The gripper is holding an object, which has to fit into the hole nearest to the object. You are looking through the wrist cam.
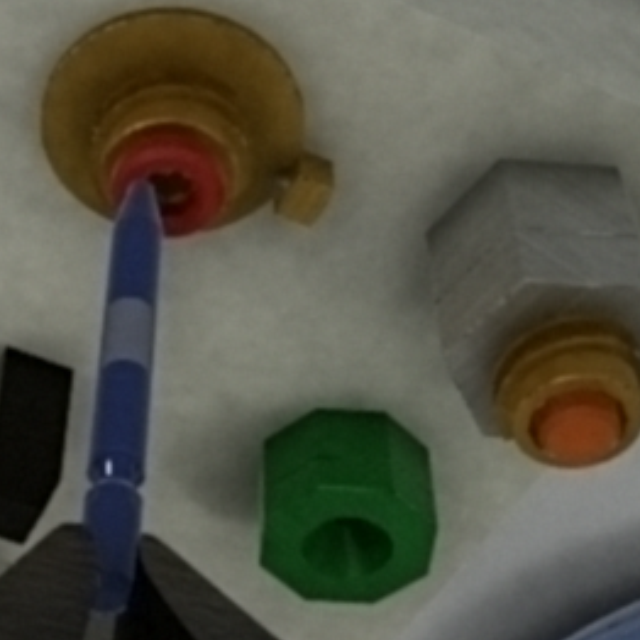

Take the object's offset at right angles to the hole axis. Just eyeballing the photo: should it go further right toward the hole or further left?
It should go further right.

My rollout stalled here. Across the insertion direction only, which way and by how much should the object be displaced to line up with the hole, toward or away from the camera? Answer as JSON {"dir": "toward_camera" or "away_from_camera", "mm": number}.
{"dir": "away_from_camera", "mm": 3}

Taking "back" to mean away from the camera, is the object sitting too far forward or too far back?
too far forward

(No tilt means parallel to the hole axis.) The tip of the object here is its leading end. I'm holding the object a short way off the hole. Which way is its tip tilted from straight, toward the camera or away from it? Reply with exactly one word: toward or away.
toward

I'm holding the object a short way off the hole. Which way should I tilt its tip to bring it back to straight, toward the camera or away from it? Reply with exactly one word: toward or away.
away

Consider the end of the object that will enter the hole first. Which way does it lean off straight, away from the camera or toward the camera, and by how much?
Toward the camera, 4°
